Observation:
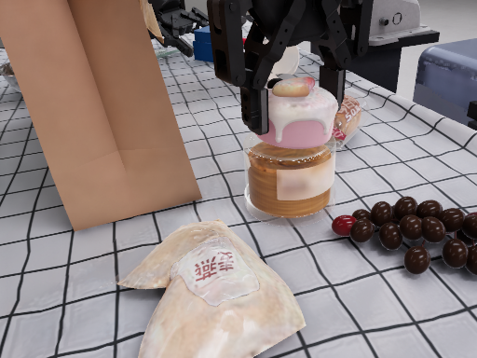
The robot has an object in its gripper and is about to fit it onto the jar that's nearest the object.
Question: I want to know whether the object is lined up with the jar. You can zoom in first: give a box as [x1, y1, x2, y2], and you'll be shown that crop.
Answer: [180, 20, 380, 220]
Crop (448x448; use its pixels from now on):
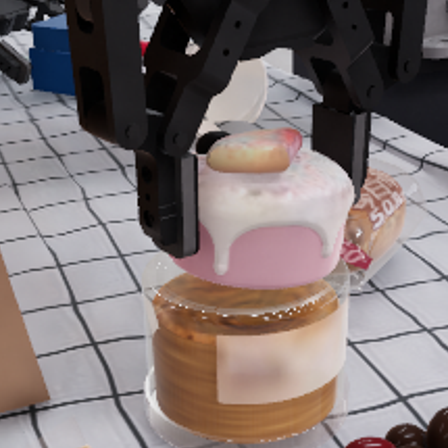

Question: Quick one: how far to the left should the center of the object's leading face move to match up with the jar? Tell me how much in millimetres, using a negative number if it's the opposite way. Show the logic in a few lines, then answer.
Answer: Leading end at (252, 256), jar at (243, 268)
Gap along the axis ≈ 6.5 mm
Pushed straight on, it lands at (252, 271)
Its miss has a component of 8.7 px to the right
Scale that way ≈ 2.57 px/mm
Offset = 8.7 / 2.57 = 3.4 mm
Answer: 3.4

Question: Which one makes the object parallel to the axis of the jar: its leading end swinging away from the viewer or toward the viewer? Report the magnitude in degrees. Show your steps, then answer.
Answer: If it were straight, the object would be seen about 65° from end-on
It's seen about 68° from end-on
Its upper end leans 68 - 65 = 3° away from the viewer, so its leading end points toward the viewer
Answer: 3° away

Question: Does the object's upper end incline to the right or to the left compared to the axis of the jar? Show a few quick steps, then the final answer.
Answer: Leading end at (252, 256)
50 mm back along its center line: (264, 128)
If it were straight, that would be at (251, 130)
The difference has a component of 12.6 px to the right
At about 2.8 px/mm, that's 12.6 / 2.8 = 4.5 mm
Its upper end leans asin(4.5 / 50) = 5° that way, so its leading end points to the left
Answer: Right

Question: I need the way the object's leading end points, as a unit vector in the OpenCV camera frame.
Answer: [-0.02, 0.88, 0.48]

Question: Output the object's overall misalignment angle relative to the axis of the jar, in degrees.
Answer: 6
